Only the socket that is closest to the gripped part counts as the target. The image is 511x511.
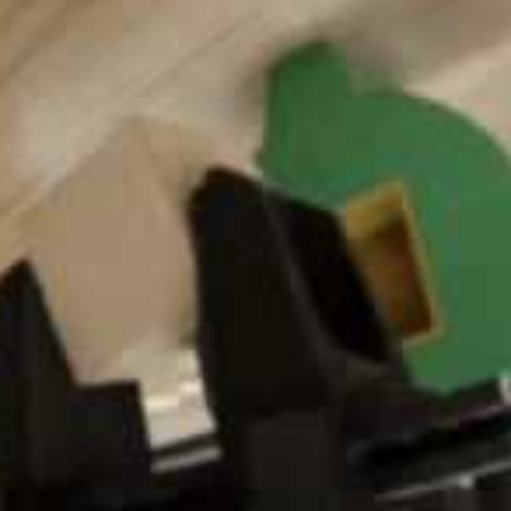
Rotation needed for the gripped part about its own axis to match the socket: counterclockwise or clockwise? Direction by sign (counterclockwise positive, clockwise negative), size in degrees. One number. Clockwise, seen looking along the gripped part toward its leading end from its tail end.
-13

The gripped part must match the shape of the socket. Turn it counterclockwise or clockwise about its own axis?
clockwise

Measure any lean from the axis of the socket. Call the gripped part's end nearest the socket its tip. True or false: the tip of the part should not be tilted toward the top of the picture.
True

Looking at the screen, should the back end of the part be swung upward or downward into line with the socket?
upward

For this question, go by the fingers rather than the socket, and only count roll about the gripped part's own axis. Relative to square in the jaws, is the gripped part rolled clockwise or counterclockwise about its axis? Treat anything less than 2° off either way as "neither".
counterclockwise

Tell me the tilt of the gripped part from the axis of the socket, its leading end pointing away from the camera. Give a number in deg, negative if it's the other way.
5

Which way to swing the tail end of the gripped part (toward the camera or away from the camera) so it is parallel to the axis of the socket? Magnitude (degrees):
away, 5°

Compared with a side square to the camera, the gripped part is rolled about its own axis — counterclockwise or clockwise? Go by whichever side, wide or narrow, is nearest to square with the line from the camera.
counterclockwise
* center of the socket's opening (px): [348, 283]
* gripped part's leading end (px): [219, 258]
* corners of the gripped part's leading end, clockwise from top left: [128, 235], [244, 138], [325, 283], [194, 374]
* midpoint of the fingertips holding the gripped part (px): [150, 231]
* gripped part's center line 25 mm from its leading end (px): [121, 254]
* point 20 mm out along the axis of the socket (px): [294, 269]
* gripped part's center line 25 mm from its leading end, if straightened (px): [116, 228]
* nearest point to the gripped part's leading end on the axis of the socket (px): [228, 250]
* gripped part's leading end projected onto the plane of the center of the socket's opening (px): [340, 290]
